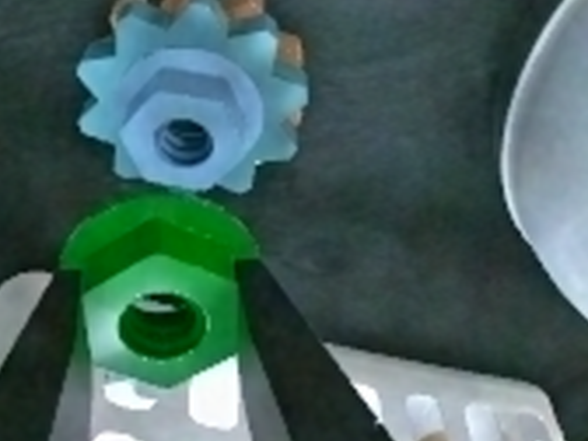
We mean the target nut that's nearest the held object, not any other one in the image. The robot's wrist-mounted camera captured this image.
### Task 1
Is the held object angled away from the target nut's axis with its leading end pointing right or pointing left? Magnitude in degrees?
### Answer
Left, 8°
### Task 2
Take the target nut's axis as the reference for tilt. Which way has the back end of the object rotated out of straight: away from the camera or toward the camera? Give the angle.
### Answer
Toward the camera, 15°
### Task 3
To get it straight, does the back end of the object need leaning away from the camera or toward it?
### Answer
Away from the camera
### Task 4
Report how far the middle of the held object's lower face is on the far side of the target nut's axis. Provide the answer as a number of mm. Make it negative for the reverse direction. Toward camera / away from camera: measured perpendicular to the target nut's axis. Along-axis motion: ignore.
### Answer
0.5
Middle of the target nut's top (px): (182, 143)
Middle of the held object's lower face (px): (160, 280)
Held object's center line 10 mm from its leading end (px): (162, 318)
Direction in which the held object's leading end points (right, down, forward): [-0.03, -0.44, 0.90]
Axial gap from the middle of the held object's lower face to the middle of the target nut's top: 37.1 mm
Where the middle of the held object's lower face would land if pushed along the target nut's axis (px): (183, 145)
